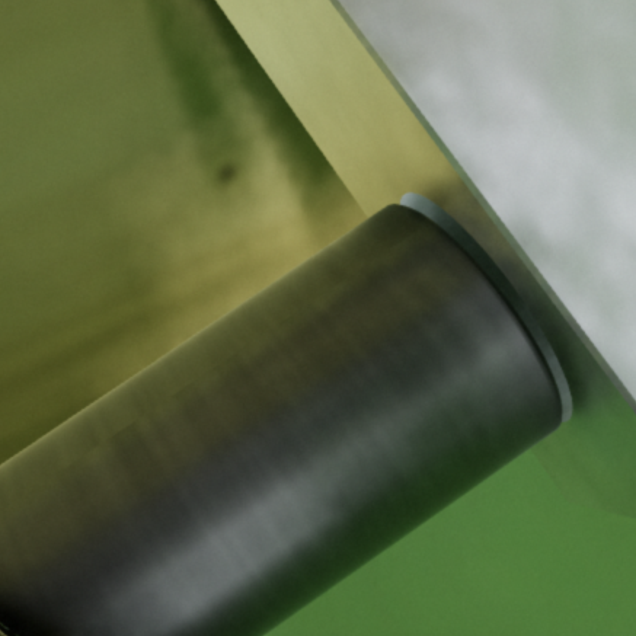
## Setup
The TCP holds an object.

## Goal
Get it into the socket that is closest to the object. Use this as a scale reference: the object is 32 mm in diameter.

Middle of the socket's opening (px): (479, 305)
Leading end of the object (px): (469, 313)
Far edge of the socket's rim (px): (454, 321)
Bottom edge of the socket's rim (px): (562, 422)
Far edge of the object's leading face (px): (442, 330)
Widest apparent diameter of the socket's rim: 277 px
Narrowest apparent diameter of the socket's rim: 68 px
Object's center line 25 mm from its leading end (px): (295, 432)
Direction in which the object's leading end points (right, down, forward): [0.83, -0.55, 0.07]
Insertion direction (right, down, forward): [0.85, -0.53, 0.04]
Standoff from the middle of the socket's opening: 2.5 mm
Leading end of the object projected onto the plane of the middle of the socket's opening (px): (486, 302)
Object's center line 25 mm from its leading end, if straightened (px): (292, 426)
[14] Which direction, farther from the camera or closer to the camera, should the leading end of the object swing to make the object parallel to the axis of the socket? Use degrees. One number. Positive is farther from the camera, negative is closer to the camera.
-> -2
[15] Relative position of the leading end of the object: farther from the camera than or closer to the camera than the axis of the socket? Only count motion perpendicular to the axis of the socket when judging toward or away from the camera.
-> Closer
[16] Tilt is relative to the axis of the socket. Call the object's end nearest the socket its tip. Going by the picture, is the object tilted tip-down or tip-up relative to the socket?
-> tip-up
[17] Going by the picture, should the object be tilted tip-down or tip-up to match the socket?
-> tip-down
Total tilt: 2°
